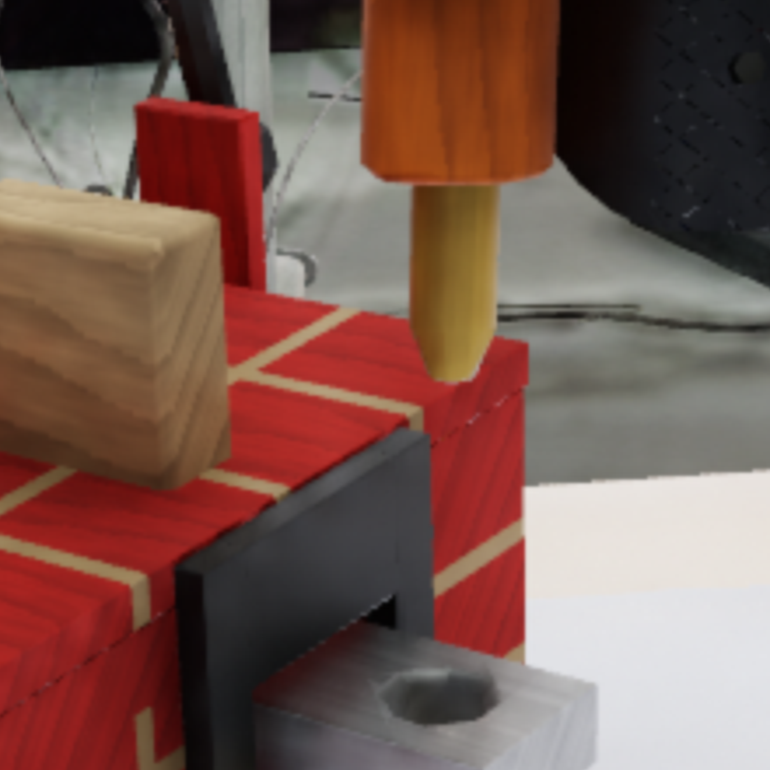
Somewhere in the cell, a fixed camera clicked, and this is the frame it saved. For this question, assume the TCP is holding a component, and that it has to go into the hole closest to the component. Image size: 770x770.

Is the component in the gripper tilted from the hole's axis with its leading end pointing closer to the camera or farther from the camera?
closer
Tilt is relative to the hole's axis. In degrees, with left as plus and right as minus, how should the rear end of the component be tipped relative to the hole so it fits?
+2°
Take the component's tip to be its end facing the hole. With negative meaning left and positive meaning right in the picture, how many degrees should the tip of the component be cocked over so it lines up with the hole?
2°
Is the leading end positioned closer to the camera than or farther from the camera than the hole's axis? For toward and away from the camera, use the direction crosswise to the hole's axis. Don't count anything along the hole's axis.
farther
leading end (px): (451, 379)
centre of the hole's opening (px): (438, 695)
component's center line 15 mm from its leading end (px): (455, 177)
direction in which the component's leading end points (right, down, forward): [0.03, 0.97, 0.26]
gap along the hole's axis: 2.26 cm
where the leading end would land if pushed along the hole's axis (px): (456, 649)
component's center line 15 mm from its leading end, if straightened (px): (447, 187)
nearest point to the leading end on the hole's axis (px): (432, 420)
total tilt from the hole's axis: 13°
